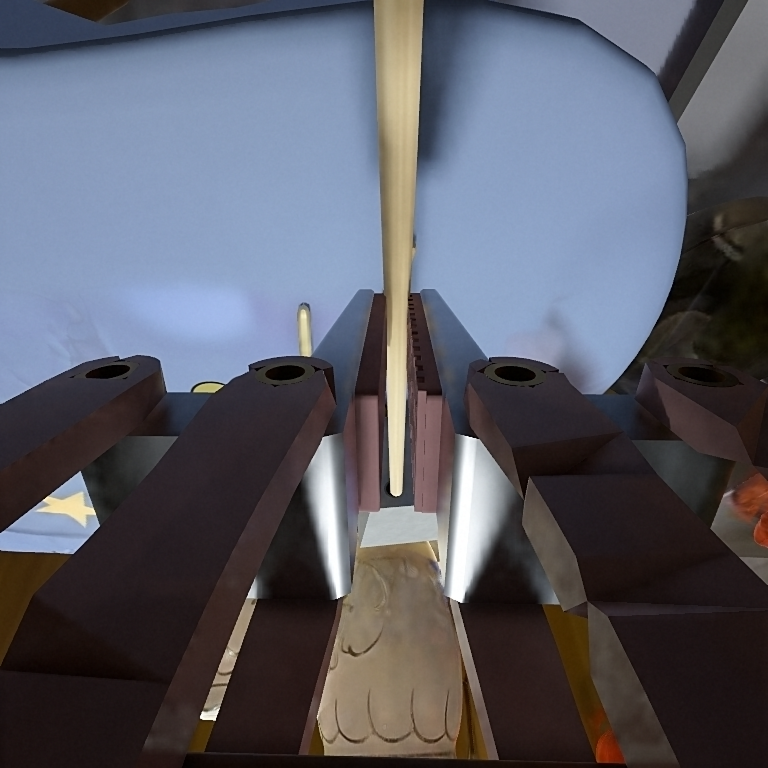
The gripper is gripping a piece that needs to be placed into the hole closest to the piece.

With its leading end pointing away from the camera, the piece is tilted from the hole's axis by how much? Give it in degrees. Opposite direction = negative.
6

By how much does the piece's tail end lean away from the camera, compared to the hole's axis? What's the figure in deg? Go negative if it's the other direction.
-6

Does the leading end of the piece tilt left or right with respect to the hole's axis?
right

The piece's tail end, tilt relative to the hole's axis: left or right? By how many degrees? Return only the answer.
8° left

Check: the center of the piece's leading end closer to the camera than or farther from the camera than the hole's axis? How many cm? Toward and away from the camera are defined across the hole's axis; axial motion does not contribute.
0.59 cm closer
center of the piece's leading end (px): (396, 491)
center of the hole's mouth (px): (393, 489)
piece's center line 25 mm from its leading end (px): (396, 466)
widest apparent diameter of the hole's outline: 15 px
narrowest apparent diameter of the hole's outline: 13 px
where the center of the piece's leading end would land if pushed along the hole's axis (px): (392, 501)
